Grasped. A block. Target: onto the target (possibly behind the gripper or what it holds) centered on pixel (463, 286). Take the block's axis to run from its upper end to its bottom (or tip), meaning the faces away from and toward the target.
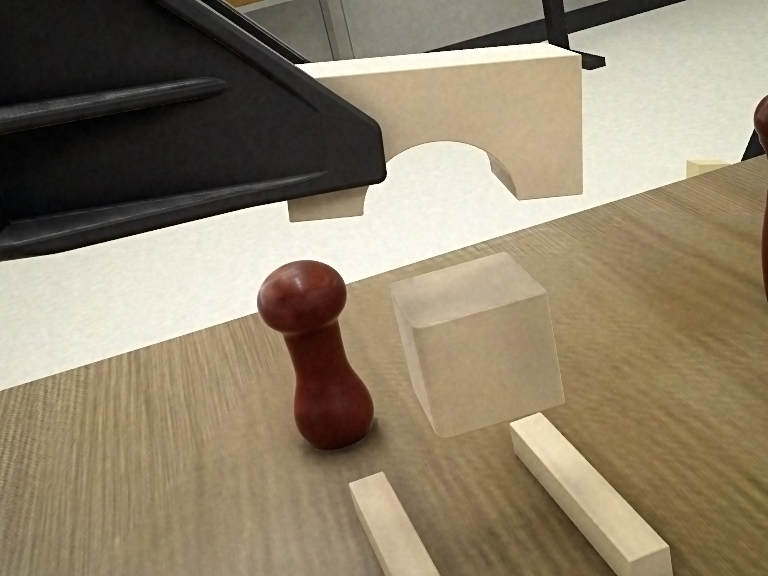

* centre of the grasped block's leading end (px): [428, 193]
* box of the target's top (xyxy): [387, 249, 547, 329]
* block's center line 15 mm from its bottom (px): [424, 125]
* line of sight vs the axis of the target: 66°
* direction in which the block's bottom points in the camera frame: [0.08, 0.94, 0.33]
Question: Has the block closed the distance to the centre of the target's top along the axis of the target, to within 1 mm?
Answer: no
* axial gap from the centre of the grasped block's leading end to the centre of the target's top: 22.8 mm
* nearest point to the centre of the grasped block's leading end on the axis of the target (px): [443, 193]
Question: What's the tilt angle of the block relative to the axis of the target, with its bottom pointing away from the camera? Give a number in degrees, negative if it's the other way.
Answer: -4
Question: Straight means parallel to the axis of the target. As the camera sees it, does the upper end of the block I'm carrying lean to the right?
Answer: Yes
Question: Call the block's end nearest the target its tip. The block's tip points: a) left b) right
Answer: a
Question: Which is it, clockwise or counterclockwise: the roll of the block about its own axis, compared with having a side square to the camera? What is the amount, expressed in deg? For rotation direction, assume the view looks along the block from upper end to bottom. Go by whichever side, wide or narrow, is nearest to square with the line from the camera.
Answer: 6° counterclockwise
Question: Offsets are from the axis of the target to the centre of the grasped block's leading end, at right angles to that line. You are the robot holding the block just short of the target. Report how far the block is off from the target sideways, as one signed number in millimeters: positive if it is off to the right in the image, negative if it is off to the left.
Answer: -3.2 mm
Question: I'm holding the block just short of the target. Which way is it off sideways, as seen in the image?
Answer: Left.
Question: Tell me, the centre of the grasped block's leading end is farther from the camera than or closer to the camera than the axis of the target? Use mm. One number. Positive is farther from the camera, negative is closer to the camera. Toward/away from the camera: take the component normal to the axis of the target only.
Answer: +2.8
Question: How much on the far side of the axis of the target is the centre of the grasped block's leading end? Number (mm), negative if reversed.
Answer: +2.8
